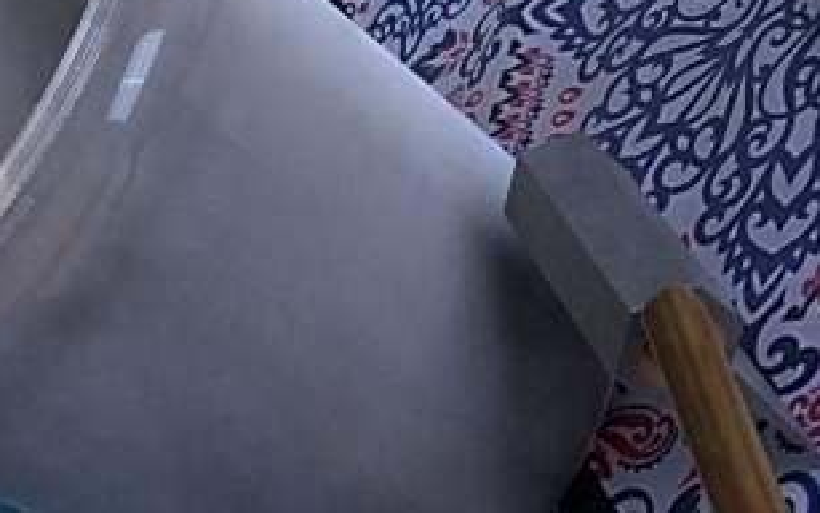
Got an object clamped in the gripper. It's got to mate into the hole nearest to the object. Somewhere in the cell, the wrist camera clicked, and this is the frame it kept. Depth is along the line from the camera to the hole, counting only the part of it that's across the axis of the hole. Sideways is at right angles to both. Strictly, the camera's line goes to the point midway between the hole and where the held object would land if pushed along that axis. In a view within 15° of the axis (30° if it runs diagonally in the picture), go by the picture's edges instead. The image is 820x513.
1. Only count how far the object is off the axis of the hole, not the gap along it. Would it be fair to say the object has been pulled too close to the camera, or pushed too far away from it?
pulled
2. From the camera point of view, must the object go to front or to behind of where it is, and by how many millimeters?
To behind, 9 mm
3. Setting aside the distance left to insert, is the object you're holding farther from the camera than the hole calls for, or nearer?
Nearer
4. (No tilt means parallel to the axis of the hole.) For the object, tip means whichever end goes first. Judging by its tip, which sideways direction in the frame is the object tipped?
Right
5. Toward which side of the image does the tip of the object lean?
Right
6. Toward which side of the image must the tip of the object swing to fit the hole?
Left
